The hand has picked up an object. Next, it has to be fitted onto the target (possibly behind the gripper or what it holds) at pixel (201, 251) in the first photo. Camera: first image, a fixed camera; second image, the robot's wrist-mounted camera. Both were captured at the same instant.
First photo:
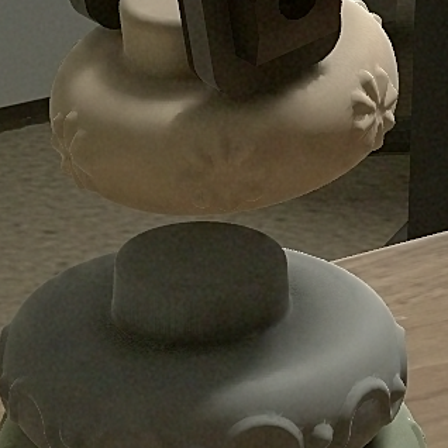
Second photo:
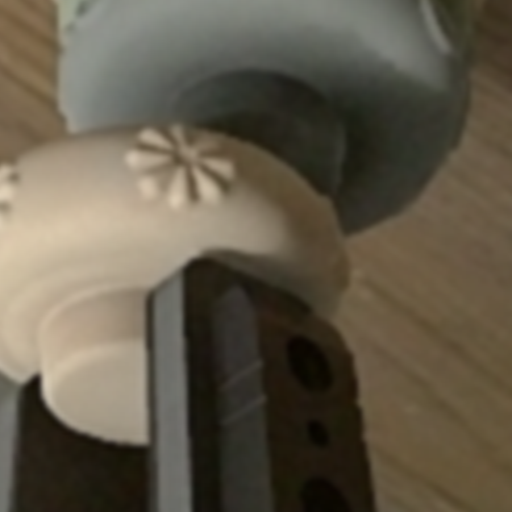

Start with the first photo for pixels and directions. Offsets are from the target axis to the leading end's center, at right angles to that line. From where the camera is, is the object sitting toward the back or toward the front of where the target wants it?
back

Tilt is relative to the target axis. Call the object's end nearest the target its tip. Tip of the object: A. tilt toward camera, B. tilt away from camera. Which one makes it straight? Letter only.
A

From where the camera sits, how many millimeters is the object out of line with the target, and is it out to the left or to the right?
4.6 mm, to the right

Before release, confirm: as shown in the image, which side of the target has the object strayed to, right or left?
Right

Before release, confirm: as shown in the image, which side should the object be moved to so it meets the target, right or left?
Left

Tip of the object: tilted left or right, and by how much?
Right by 8.8°

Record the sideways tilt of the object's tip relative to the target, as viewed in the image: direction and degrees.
Right, 8.8°

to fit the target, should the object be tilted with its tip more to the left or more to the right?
left
